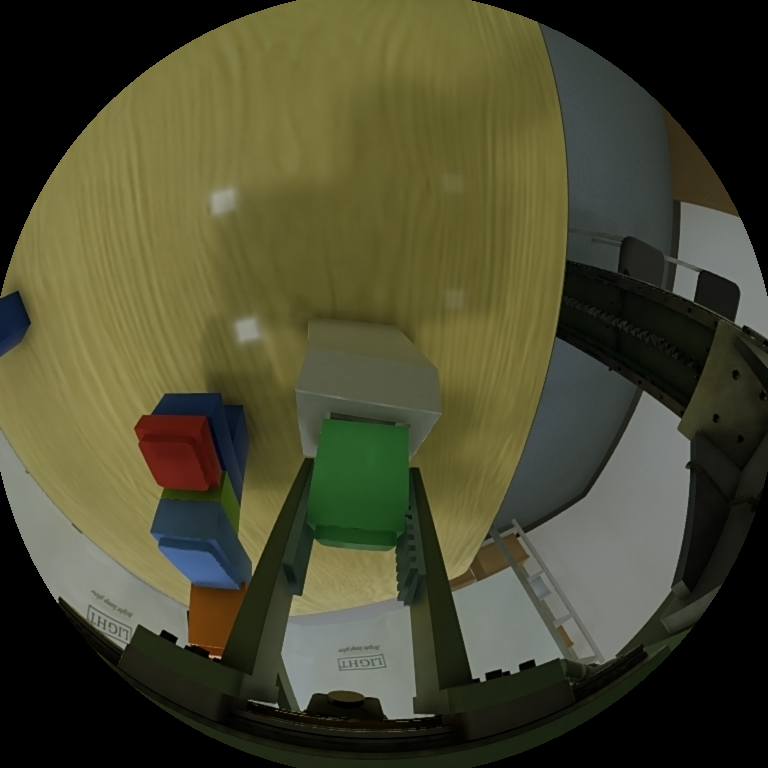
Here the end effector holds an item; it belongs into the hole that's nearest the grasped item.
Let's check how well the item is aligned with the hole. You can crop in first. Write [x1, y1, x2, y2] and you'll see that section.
[250, 370, 460, 580]
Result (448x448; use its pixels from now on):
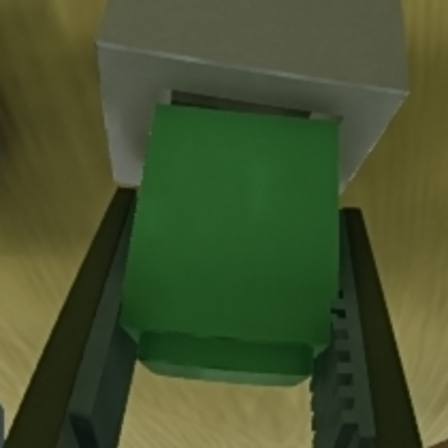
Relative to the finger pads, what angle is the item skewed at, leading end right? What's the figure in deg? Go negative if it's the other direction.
0
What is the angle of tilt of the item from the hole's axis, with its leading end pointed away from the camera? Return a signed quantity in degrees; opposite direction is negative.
0
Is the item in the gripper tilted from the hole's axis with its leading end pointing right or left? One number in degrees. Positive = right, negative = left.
-1
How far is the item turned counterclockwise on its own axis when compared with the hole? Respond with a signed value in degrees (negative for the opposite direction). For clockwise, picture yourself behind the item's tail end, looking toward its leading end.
5
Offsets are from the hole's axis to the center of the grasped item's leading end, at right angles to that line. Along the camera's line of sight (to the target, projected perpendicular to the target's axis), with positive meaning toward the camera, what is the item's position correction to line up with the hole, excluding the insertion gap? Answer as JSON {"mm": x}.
{"mm": -3.1}
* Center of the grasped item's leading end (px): (243, 153)
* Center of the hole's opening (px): (240, 146)
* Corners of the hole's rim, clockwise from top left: (158, 87), (344, 116), (304, 190), (157, 168)
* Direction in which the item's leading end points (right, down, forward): [0.05, -0.77, 0.64]
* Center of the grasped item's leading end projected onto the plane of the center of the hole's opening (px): (245, 139)
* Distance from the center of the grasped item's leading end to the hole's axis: 3.2 mm
